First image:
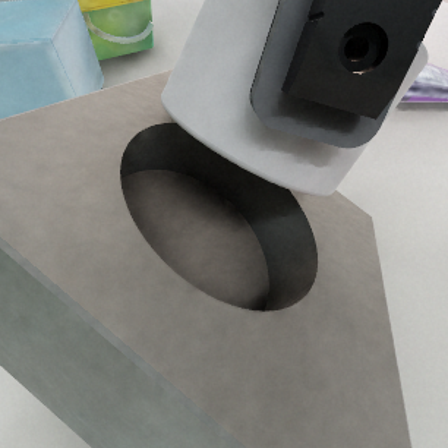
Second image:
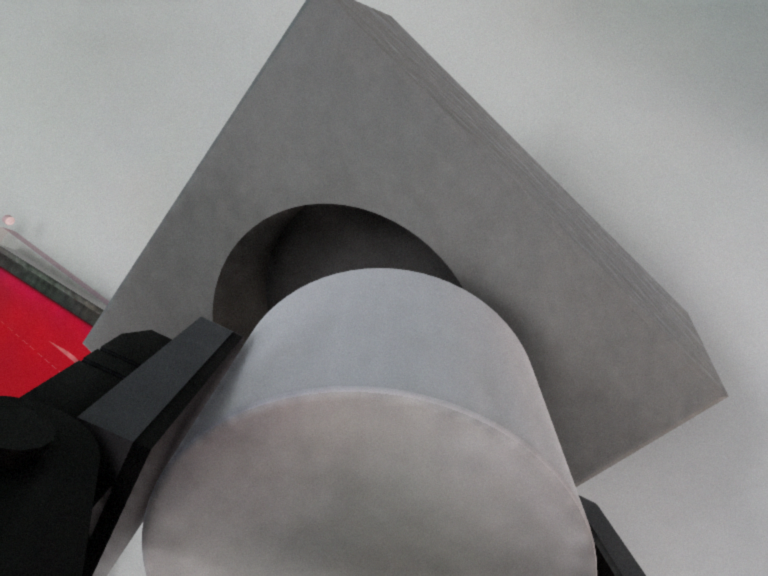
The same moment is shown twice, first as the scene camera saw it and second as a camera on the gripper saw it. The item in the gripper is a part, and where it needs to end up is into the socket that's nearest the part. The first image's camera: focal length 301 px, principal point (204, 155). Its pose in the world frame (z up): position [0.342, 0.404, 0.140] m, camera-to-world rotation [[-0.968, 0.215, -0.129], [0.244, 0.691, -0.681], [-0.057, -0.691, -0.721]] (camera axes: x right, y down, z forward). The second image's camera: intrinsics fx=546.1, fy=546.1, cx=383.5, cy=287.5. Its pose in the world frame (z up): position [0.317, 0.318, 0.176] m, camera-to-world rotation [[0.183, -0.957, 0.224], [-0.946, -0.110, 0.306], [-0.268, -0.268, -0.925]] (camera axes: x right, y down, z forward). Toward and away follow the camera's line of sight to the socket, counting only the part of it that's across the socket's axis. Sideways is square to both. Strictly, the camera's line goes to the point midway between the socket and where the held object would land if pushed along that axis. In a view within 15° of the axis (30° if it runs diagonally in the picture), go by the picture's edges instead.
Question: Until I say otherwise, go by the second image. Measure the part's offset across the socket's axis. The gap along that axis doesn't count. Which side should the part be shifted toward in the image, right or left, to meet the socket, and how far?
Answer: Left, 13.7 mm
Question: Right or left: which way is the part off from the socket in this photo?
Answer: It's off to the right.
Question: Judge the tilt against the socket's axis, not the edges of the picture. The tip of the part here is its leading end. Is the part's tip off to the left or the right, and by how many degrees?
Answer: The left, 14.2°
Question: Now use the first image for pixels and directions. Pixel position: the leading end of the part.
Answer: (245, 141)
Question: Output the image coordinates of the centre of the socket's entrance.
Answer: (228, 196)
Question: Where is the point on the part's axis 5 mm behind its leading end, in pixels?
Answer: (254, 125)
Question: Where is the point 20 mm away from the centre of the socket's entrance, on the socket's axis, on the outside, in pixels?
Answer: (273, 142)
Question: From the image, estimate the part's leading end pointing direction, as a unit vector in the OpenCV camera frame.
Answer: [-0.45, 0.84, 0.30]
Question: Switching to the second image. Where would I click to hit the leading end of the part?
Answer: (384, 406)
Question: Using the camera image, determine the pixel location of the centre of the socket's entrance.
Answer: (337, 349)
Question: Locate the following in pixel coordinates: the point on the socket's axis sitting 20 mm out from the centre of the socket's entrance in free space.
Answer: (289, 397)
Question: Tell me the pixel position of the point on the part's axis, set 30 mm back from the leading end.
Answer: (369, 538)
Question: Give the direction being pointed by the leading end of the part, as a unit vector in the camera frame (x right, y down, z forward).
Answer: [0.07, -0.38, 0.92]
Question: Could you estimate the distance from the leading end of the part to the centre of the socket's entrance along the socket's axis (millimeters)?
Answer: 9.9 mm
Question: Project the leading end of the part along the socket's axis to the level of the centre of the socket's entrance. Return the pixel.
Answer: (400, 380)
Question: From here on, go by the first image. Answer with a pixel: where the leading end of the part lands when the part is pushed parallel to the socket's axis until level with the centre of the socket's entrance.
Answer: (227, 164)
